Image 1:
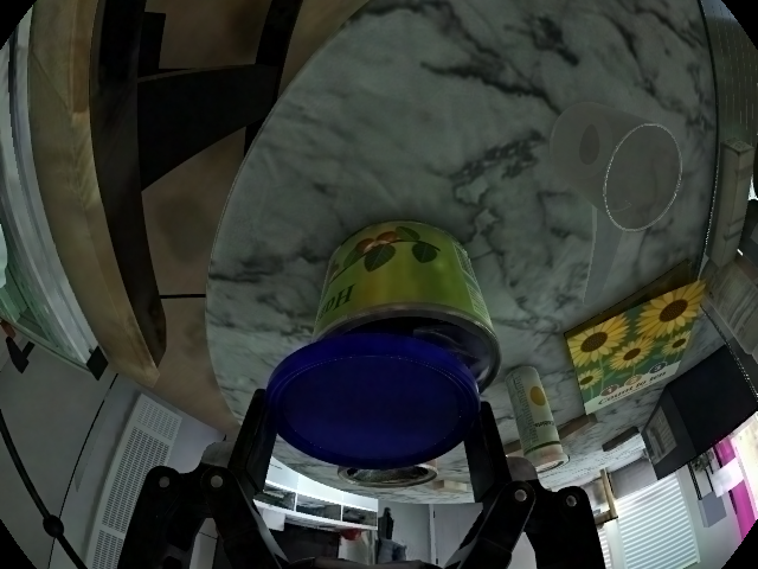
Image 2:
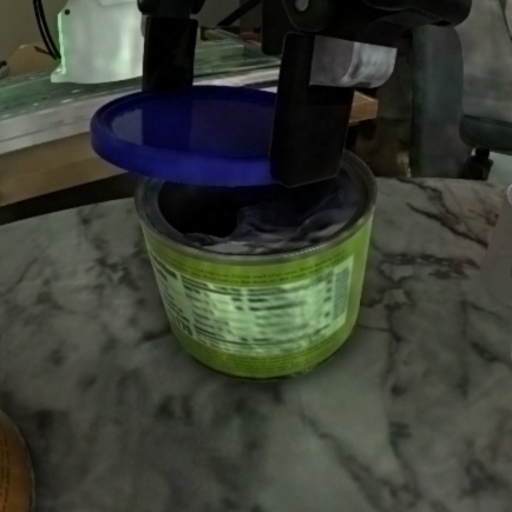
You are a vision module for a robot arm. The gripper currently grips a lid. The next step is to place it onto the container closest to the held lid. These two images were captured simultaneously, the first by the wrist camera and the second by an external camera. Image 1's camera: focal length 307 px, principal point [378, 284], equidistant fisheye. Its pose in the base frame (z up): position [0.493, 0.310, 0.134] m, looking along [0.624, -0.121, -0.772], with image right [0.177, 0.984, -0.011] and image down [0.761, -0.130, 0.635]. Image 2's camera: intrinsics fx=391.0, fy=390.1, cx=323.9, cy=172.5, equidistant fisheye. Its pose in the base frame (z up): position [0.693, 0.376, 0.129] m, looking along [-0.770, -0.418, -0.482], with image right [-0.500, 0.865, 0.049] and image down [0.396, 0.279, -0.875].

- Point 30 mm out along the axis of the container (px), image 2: [252, 93]

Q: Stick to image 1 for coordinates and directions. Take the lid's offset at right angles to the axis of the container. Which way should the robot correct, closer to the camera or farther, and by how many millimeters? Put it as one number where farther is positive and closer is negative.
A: -4.1 mm
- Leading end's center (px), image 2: [218, 132]
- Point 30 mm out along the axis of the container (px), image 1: [407, 444]

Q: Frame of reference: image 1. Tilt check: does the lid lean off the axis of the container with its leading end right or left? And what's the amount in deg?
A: Left, 1 degree
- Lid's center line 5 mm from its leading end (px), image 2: [218, 118]
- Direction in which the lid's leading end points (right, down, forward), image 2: [-0.14, 0.91, 0.39]
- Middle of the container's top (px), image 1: [404, 378]
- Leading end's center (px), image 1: [371, 412]
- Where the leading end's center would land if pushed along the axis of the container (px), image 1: [372, 383]
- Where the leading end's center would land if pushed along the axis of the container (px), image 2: [220, 168]
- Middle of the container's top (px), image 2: [255, 177]

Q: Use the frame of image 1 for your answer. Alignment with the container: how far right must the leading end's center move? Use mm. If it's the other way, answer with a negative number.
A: 13.9
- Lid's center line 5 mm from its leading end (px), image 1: [371, 422]

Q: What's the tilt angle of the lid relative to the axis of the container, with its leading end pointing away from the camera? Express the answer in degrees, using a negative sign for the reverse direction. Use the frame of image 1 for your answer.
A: 8
